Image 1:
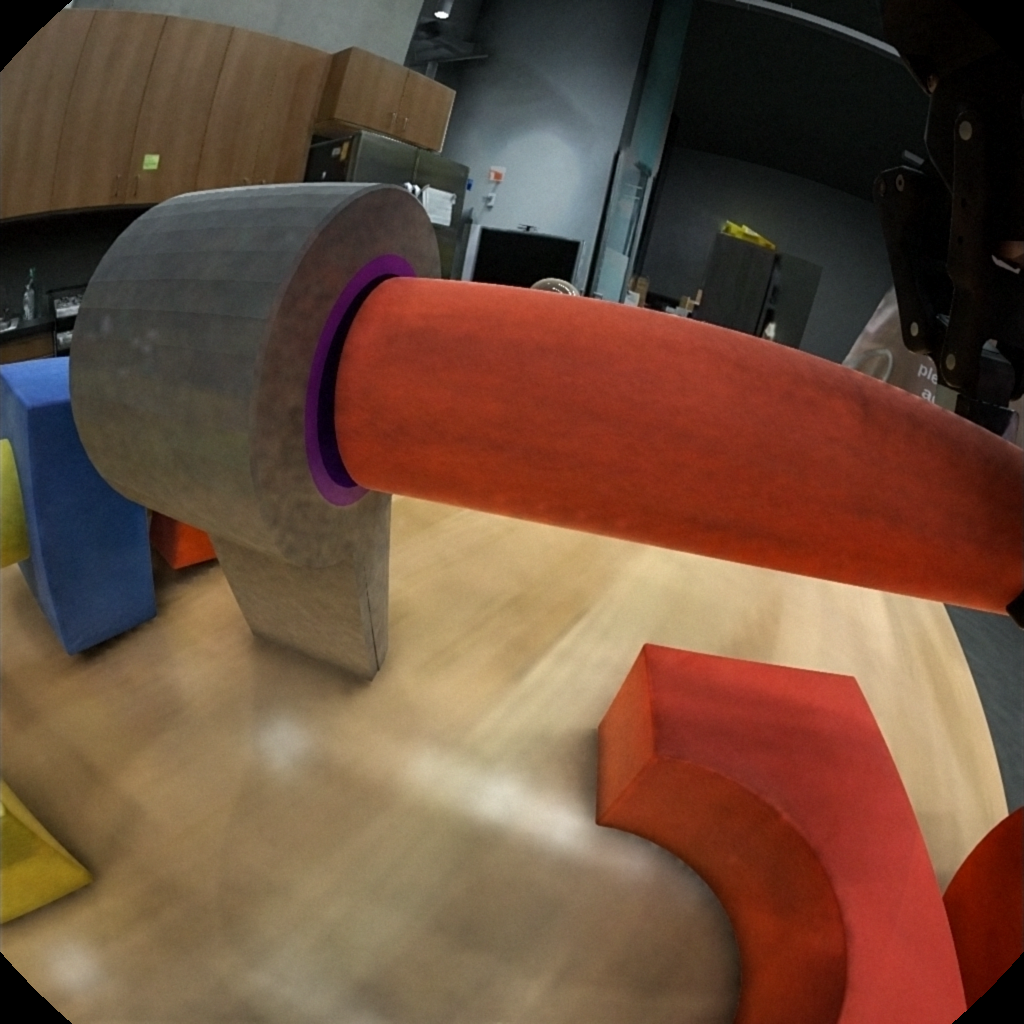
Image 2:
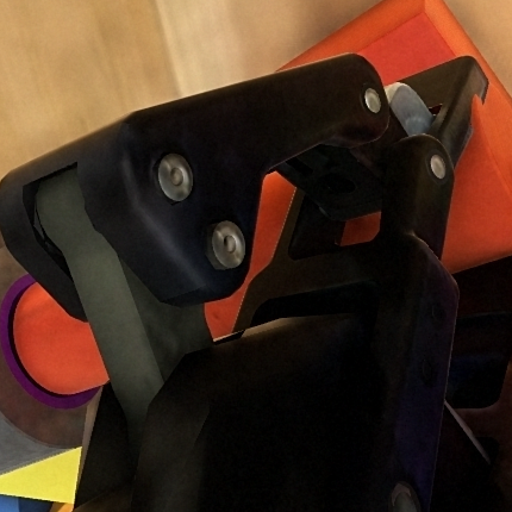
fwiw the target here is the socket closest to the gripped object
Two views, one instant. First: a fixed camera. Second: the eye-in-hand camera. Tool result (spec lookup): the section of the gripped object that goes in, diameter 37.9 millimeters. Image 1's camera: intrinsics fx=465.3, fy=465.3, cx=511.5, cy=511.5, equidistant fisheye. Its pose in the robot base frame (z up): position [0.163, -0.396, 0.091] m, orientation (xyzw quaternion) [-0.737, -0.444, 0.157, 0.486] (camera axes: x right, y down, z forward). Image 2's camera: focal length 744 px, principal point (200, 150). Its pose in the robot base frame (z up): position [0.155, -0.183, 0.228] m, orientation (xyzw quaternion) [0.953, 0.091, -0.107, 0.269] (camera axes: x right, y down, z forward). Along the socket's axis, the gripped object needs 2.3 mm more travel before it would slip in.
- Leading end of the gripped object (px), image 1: (388, 383)
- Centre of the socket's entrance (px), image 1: (375, 381)
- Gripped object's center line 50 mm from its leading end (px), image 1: (679, 434)
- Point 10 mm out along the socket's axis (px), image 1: (428, 392)
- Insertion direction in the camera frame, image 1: [-0.97, -0.26, 0.05]
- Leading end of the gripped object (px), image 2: (60, 335)
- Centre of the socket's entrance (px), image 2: (56, 337)
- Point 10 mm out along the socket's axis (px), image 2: (77, 327)
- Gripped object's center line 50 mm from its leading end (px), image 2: (173, 291)
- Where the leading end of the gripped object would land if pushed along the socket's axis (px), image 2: (56, 337)
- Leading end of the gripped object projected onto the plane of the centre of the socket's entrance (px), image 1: (376, 381)
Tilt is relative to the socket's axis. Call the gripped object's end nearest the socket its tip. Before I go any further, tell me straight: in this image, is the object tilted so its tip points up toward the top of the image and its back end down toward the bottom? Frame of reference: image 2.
Yes
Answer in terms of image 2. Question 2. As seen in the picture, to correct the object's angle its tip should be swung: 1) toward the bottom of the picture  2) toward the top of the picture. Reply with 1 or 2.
1
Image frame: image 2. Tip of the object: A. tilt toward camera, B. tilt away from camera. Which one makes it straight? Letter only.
A
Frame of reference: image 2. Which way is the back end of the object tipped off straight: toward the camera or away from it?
The back end is tipped toward the camera.
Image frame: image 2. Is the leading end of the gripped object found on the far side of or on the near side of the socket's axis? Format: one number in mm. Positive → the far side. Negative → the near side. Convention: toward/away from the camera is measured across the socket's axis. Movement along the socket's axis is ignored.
-0.2
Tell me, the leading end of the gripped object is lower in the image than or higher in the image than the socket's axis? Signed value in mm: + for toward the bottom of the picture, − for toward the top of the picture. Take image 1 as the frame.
-0.2
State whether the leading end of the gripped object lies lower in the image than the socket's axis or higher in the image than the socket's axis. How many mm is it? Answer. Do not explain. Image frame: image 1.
Higher, 0.2 mm
